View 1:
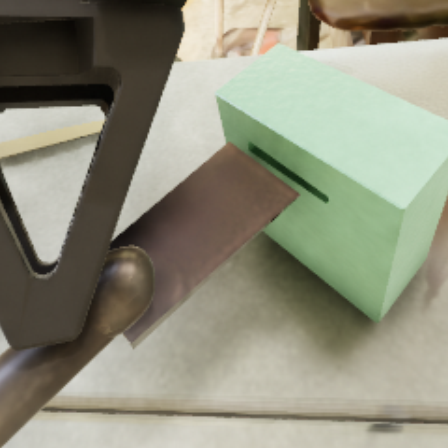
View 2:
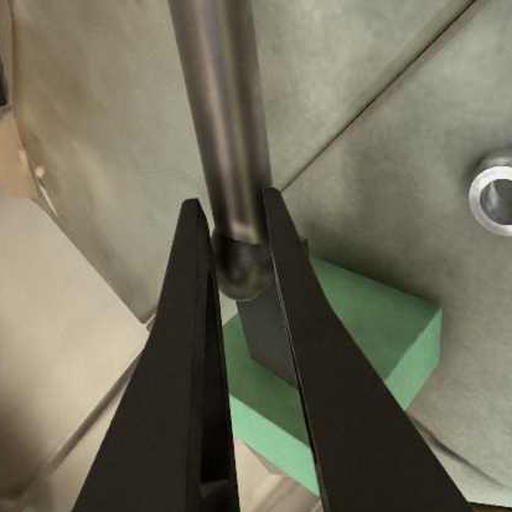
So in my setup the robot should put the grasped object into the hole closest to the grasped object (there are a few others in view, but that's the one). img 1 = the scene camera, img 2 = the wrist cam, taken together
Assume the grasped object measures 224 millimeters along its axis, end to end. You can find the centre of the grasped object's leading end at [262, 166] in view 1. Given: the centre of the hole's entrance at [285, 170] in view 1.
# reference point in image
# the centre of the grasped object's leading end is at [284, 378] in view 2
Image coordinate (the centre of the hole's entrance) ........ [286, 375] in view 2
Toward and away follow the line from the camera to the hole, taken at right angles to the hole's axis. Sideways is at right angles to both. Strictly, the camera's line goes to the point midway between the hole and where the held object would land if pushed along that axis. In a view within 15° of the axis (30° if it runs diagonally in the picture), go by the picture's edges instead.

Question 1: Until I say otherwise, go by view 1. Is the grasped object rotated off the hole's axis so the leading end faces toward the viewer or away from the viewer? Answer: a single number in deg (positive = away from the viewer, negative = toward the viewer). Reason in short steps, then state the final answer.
If it were straight, the grasped object would be seen about 66° from end-on
It's seen about 70° from end-on
Its rear end leans 70 - 66 = 4° away from the viewer, so its leading end points toward the viewer
Answer: -4
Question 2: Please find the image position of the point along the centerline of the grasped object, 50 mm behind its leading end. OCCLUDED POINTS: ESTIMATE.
[135, 284]
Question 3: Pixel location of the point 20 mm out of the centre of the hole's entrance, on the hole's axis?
[241, 212]
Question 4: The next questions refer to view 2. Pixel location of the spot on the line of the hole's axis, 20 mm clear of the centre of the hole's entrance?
[276, 336]
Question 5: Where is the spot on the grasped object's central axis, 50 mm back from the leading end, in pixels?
[264, 259]
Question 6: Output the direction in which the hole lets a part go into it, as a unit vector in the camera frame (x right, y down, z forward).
[0.14, 0.76, 0.63]
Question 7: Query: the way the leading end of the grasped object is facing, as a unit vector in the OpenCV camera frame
[0.09, 0.78, 0.62]
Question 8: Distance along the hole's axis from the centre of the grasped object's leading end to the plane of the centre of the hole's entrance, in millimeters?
5.6 mm
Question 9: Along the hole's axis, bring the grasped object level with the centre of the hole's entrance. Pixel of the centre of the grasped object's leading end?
[287, 389]
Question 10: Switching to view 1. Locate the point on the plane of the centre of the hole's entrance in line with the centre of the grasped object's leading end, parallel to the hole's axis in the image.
[274, 155]
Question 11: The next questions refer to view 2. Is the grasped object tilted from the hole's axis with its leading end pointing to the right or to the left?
left
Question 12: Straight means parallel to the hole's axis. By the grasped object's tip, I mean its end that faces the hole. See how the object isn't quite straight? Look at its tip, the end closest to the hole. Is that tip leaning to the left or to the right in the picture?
Left
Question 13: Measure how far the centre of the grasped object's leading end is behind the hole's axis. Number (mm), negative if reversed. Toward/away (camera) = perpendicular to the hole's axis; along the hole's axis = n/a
-5.9
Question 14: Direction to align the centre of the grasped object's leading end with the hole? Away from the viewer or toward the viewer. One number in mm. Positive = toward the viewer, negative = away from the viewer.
-5.9
